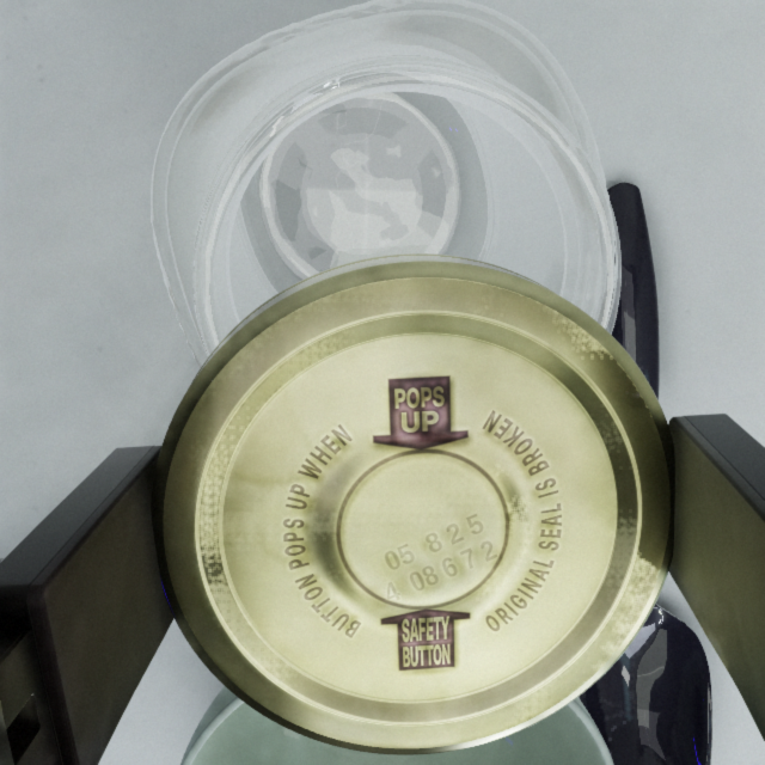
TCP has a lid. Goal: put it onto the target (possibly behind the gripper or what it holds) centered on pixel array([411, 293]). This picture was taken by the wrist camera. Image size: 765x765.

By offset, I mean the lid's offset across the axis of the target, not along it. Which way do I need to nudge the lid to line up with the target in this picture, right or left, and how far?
Right, 8.3 mm
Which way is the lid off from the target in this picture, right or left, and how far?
Left, 8.3 mm
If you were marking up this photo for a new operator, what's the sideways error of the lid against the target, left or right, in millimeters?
Left, 8.3 mm
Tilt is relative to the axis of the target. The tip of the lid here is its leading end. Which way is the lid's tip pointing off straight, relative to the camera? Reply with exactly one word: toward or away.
away
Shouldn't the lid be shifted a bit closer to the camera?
Yes
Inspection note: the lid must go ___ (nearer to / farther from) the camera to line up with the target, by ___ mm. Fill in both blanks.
Nearer to, 25.6 mm
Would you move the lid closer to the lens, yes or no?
Yes
